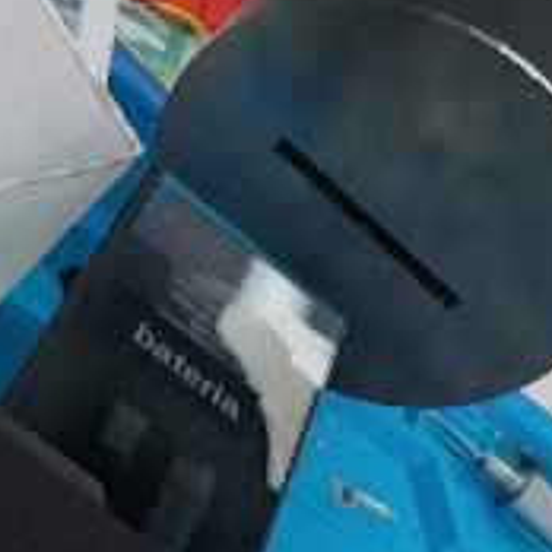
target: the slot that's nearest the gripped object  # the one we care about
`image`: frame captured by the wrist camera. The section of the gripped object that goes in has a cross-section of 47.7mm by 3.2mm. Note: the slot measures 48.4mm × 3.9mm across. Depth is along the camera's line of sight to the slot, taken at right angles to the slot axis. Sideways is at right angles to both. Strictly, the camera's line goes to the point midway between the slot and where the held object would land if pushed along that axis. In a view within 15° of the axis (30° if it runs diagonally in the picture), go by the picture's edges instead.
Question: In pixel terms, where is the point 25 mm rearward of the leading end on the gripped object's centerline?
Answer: (209, 328)
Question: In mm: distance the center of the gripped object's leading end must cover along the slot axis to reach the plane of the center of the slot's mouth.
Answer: 23 mm
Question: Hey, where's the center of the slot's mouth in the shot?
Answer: (368, 224)
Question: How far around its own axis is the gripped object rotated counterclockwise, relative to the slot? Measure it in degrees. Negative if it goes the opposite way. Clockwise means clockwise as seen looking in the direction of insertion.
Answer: -1
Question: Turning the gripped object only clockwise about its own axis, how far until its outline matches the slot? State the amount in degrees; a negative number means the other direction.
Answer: -1
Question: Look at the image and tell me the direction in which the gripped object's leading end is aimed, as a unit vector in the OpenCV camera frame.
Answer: [0.32, -0.61, 0.73]
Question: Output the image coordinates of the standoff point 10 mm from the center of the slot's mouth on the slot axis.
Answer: (352, 252)
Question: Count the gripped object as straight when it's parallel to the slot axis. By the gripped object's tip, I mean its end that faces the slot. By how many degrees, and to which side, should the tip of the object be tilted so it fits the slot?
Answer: 5° to the right
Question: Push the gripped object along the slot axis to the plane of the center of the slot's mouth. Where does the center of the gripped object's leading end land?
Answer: (292, 182)
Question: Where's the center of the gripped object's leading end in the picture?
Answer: (250, 244)
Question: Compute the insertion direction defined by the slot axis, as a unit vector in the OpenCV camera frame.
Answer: [0.40, -0.58, 0.71]
